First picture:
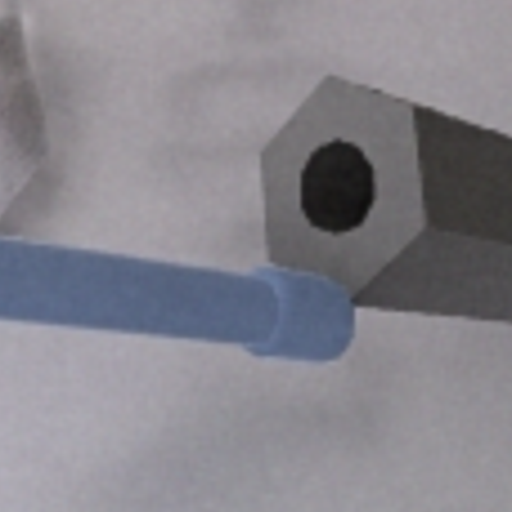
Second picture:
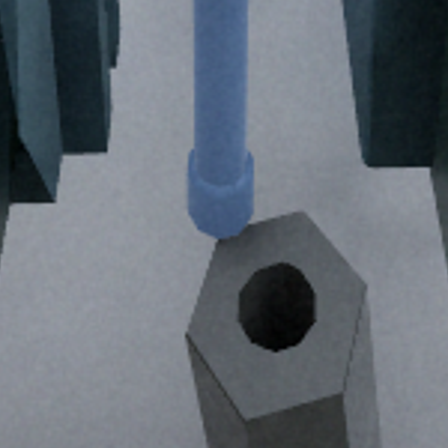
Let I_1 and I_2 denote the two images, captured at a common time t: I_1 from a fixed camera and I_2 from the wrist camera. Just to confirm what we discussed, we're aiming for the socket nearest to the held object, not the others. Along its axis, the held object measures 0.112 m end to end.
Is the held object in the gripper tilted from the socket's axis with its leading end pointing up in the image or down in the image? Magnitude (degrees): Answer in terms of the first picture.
3 deg down

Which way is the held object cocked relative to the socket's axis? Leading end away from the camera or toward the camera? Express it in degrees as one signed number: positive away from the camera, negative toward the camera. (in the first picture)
-5

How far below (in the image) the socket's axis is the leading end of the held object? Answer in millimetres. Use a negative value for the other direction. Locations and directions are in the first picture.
11

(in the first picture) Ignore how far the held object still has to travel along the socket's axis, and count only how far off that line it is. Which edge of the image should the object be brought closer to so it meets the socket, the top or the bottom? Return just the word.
top
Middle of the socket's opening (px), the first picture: x=337, y=186
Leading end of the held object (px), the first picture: x=327, y=321
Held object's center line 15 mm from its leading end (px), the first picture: x=181, y=297
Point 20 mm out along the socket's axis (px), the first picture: x=151, y=149
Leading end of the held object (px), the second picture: x=220, y=208
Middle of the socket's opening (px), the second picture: x=276, y=306
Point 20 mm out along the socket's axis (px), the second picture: x=258, y=181
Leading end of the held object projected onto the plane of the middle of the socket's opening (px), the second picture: x=221, y=213
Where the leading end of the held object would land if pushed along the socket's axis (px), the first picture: x=334, y=321

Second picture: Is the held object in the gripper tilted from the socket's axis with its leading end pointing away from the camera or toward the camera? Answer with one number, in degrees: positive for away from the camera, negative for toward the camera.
1

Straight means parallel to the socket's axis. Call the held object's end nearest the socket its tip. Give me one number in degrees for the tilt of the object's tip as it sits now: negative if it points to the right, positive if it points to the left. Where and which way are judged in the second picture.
+5°

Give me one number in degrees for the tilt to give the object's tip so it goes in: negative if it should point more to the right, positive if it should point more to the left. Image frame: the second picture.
-5°
